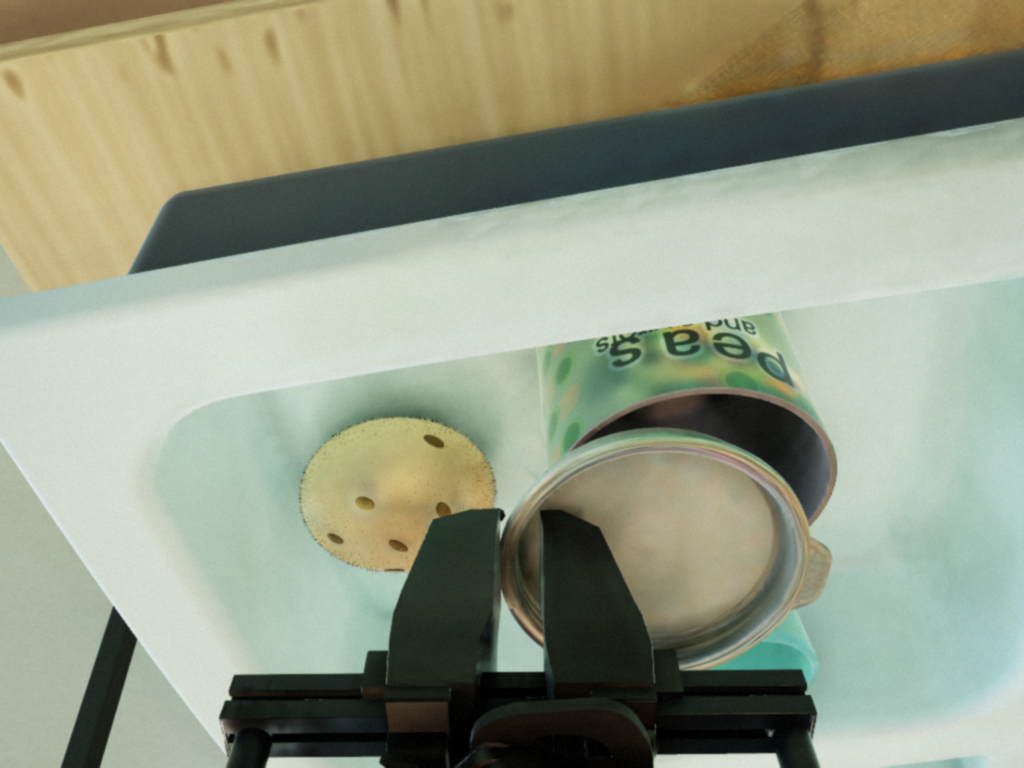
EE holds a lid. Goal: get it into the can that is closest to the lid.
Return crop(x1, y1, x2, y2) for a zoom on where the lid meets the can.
crop(270, 140, 880, 750)
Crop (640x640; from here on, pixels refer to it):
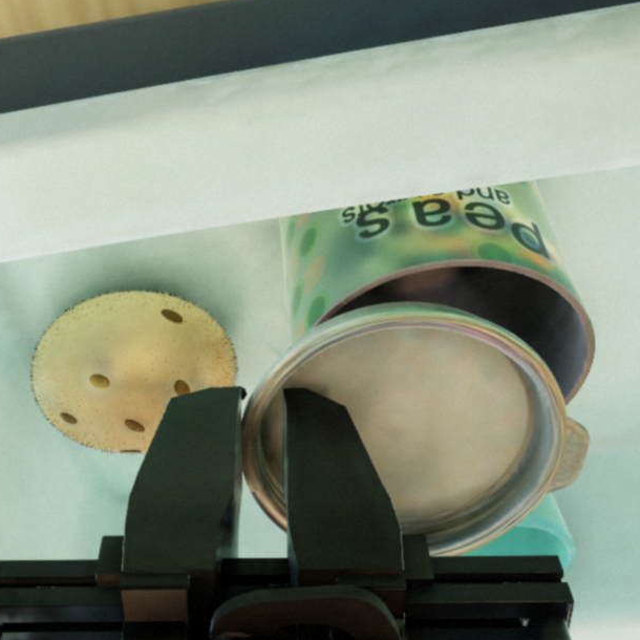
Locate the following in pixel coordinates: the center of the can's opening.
(443, 371)
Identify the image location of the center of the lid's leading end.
(397, 420)
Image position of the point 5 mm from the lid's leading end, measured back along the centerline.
(400, 436)
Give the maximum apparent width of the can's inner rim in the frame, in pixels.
289 px
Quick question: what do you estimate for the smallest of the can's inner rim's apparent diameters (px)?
187 px
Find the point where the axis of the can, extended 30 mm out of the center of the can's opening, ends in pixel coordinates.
(471, 492)
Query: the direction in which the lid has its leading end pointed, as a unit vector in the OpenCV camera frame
[0.00, -0.50, 0.87]
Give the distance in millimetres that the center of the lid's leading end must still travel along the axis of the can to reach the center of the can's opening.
9 mm
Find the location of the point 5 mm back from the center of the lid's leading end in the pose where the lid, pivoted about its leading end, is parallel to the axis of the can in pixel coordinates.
(400, 439)
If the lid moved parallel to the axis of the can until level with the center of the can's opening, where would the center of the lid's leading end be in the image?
(391, 388)
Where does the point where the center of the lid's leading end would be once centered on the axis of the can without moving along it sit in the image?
(451, 404)
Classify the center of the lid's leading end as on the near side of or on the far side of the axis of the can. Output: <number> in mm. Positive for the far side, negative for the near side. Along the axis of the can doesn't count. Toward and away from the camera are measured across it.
2
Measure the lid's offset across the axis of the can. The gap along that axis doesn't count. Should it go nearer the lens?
Yes
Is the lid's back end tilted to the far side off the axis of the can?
No
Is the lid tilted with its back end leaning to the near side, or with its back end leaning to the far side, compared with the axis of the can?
Near side
